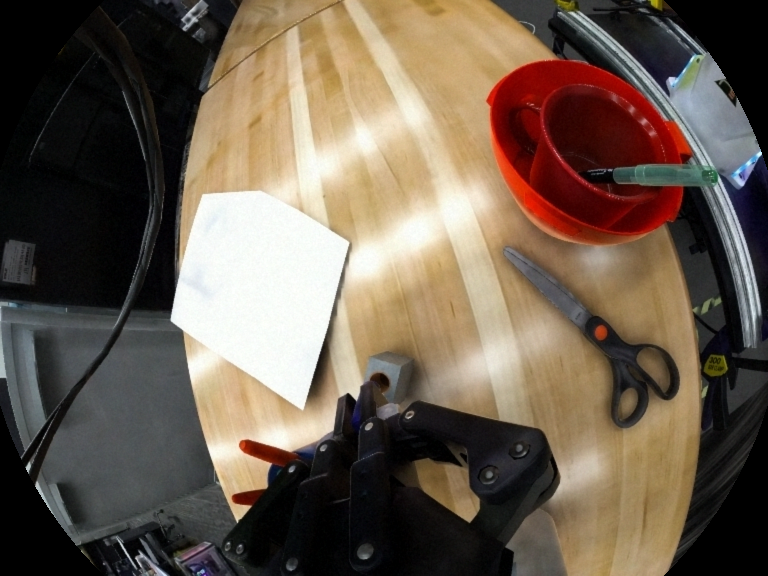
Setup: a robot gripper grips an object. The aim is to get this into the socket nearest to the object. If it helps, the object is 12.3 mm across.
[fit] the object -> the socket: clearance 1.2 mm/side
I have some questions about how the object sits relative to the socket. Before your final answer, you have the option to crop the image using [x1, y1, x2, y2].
[320, 340, 420, 440]
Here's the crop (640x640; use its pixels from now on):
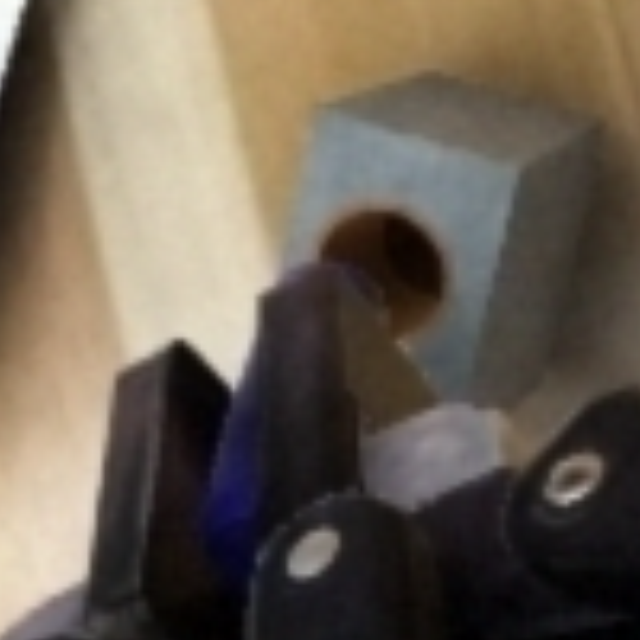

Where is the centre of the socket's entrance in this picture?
(380, 275)

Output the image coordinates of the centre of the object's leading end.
(326, 313)

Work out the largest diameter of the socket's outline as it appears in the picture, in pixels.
135

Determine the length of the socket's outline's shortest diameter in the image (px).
123

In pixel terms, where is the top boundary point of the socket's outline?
(380, 209)

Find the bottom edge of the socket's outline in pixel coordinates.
(380, 340)

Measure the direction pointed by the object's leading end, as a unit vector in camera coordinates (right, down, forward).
[0.06, -0.08, 0.99]

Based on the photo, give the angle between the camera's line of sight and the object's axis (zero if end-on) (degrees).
26

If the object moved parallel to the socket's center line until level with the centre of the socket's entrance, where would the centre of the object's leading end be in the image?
(381, 280)

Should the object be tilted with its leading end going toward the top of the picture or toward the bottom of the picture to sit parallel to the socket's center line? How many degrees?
Can't tell exactly from this view: probably between 5° down and 38° down. A closer look or another angle would help.
